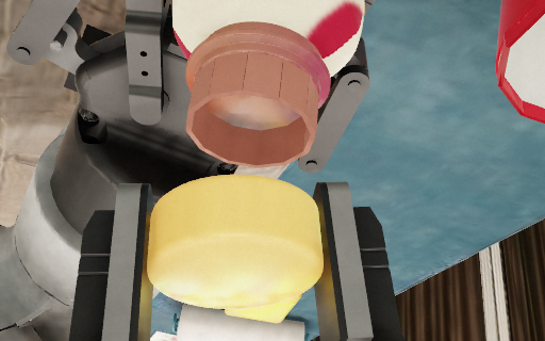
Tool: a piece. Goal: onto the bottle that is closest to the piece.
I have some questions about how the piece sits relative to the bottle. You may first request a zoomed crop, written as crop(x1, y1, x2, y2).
crop(110, 0, 430, 320)
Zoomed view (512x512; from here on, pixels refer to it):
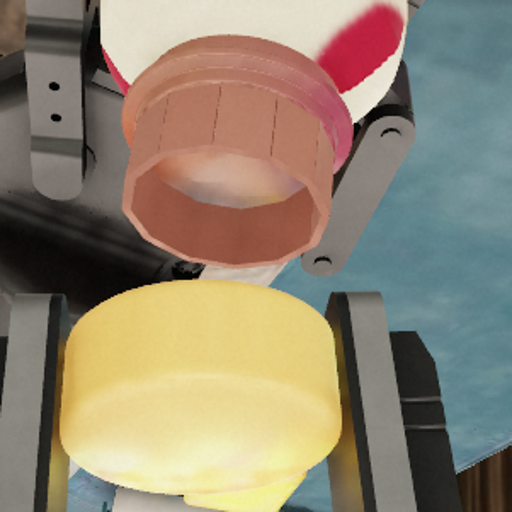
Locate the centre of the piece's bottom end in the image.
(202, 341)
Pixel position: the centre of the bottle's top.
(224, 214)
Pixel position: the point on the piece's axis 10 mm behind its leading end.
(204, 404)
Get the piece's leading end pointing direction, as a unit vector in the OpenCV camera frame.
[-0.06, -0.84, 0.55]
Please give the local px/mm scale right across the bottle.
6.3
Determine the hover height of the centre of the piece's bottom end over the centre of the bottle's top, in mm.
23.1
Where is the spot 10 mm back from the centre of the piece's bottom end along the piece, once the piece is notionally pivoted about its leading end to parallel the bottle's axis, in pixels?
(193, 404)
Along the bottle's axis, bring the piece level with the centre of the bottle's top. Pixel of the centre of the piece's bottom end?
(223, 212)
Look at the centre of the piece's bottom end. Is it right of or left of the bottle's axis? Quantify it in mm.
0.2 mm left
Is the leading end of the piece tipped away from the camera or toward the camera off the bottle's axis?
away
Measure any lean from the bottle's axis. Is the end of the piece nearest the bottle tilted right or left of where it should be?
left
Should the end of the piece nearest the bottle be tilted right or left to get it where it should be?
right
